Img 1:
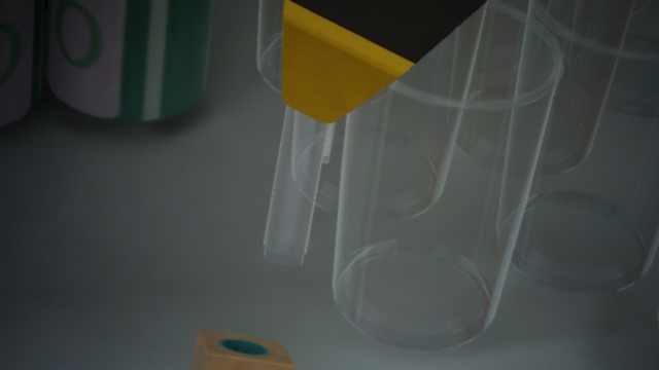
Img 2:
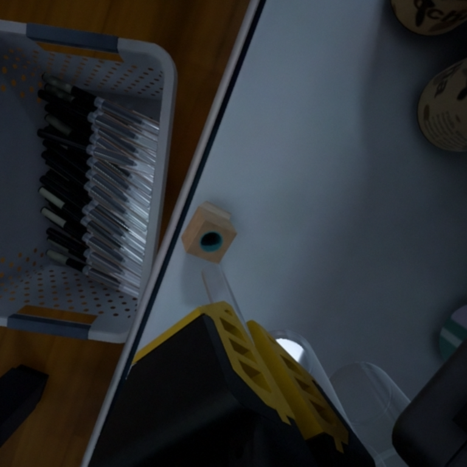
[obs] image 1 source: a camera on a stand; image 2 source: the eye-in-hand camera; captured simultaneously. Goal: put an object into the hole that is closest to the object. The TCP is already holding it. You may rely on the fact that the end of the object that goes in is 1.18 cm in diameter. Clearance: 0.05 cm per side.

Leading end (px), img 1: (282, 259)
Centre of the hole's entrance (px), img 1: (244, 347)
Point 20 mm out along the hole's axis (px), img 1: (258, 277)
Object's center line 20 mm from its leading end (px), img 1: (295, 188)
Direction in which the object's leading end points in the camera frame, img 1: [-0.17, 0.96, 0.24]
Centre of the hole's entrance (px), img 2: (211, 241)
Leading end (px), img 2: (211, 270)
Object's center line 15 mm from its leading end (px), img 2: (217, 285)
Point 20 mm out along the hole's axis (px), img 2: (218, 258)
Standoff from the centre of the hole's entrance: 26.6 mm
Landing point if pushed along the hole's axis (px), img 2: (202, 246)
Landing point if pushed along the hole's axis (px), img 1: (263, 353)

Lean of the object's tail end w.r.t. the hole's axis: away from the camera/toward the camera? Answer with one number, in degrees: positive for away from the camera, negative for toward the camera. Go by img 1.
-4

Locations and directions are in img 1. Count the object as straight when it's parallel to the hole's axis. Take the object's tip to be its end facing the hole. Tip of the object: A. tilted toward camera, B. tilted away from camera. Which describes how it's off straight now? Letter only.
B

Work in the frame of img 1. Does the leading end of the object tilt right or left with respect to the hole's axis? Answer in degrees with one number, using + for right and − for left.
2

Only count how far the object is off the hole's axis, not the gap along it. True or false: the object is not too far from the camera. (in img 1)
True

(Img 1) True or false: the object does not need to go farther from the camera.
False
